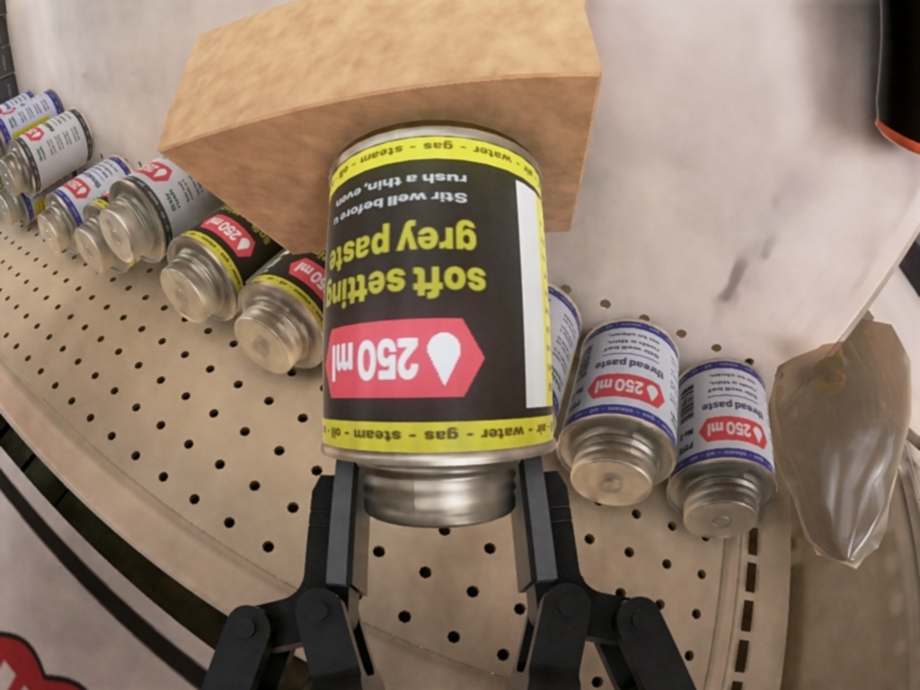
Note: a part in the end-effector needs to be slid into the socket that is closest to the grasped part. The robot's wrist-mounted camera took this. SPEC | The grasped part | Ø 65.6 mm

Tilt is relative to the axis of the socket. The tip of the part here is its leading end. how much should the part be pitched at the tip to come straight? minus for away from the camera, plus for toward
-3°
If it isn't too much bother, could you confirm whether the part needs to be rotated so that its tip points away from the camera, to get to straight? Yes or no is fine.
Yes
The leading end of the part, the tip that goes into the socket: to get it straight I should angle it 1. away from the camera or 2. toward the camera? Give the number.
1
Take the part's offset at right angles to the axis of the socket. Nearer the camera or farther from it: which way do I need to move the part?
Farther from it.
